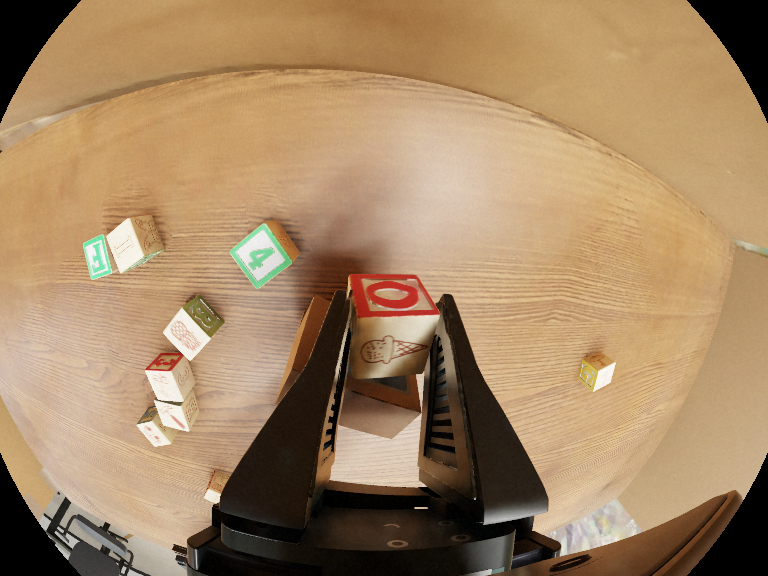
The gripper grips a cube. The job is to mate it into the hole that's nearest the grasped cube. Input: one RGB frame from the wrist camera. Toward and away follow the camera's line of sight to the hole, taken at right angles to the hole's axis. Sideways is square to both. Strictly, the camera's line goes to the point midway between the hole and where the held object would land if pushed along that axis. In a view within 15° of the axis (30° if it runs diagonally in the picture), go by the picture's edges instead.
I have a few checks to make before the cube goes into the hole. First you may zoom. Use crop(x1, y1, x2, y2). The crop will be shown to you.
crop(280, 250, 490, 460)
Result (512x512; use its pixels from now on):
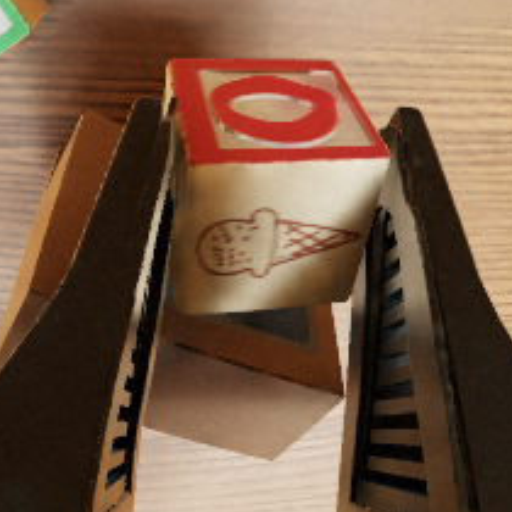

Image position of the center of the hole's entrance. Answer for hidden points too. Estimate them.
[231, 256]

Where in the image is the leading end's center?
[249, 248]

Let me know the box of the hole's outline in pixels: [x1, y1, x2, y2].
[146, 173, 310, 346]

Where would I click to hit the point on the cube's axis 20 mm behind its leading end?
[263, 158]

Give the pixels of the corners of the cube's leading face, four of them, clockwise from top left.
[157, 198], [307, 193], [352, 303], [176, 317]

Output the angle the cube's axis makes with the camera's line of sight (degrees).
47

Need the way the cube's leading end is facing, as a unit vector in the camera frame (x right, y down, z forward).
[-0.12, 0.86, 0.50]

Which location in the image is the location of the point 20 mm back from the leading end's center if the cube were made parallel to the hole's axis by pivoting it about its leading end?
[309, 169]

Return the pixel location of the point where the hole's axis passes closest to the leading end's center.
[269, 206]

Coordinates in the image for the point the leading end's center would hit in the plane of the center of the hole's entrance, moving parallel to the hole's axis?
[209, 300]

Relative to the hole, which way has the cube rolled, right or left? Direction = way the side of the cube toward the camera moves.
right

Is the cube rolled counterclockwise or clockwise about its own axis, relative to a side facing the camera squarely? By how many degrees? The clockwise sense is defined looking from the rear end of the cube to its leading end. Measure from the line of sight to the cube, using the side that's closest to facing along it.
18° counterclockwise

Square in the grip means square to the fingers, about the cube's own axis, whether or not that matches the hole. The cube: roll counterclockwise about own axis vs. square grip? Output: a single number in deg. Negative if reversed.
12

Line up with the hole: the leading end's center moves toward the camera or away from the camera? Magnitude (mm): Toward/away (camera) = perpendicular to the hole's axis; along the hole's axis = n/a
15.2 mm away

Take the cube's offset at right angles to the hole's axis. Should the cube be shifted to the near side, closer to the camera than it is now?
No

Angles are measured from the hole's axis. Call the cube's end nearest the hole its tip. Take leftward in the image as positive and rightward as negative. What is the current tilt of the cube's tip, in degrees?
-20°

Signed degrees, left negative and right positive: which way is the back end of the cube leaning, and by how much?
-20°

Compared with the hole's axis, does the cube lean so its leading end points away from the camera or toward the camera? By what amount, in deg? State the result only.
10° away

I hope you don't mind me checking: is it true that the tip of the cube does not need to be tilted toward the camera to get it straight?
No
